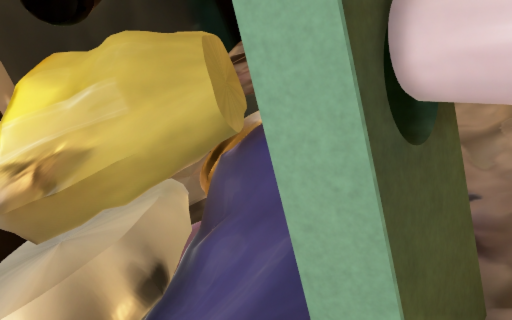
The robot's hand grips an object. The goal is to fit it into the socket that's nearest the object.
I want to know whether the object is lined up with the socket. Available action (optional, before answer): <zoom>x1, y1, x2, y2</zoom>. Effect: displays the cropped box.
<zoom>242, 0, 512, 270</zoom>
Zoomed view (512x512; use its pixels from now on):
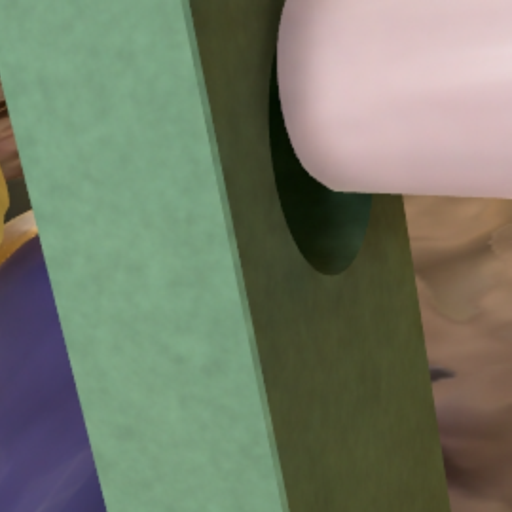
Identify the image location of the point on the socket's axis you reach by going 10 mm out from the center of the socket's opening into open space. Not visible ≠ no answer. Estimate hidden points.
(398, 130)
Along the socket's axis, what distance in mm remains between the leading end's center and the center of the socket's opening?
0 mm
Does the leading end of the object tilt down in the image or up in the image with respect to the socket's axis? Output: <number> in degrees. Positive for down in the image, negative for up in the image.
-0.5
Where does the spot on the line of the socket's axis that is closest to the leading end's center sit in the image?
(328, 138)
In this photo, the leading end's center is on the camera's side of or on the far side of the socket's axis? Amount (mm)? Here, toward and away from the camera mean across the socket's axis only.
Camera's side, 1 mm
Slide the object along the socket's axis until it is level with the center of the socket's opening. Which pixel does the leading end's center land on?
(317, 80)
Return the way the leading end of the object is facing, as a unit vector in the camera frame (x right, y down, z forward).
[-0.81, 0.02, 0.59]
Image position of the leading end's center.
(319, 80)
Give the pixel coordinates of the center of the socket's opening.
(326, 138)
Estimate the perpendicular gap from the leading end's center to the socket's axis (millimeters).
8 mm
